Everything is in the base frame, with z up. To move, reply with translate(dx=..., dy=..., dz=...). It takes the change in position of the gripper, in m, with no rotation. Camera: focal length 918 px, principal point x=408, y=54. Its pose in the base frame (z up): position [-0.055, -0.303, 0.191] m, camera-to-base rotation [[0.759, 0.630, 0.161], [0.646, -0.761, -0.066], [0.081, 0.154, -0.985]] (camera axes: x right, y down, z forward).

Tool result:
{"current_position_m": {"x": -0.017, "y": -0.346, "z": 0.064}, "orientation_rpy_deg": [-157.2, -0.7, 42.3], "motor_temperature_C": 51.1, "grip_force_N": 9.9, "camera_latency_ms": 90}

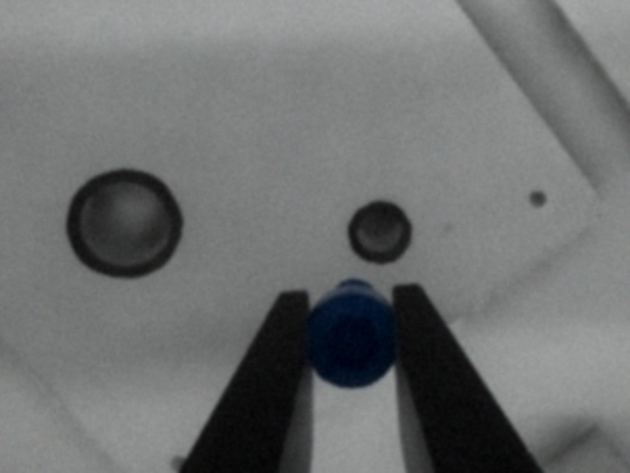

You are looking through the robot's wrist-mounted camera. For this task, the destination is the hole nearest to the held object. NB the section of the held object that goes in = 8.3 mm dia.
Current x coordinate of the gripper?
-0.017
